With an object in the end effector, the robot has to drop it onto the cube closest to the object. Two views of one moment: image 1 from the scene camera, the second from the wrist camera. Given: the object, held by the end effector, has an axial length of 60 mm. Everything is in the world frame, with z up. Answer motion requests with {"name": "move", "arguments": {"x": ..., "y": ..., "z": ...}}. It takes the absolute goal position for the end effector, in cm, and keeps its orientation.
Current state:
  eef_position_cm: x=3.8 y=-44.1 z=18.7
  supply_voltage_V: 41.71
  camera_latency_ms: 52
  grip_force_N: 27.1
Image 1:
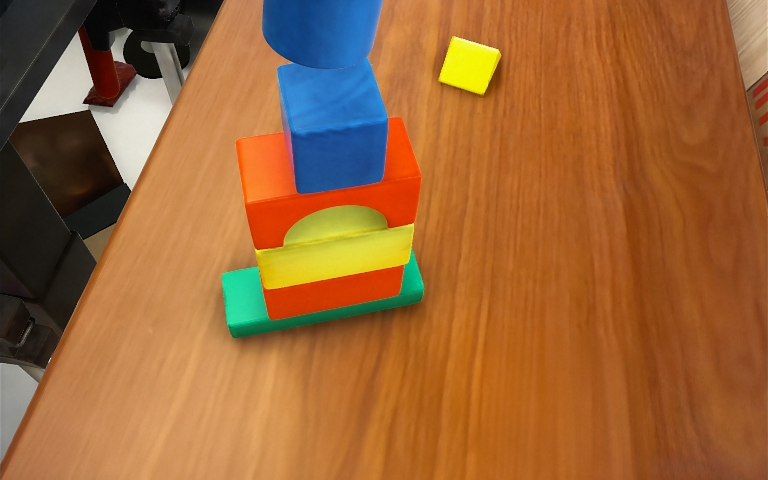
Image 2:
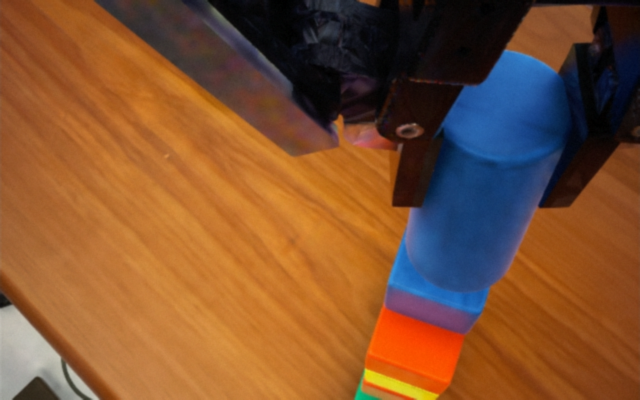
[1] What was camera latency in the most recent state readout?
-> 52 ms

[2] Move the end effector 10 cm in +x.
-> {"name": "move", "arguments": {"x": 13.8, "y": -44.1, "z": 18.7}}
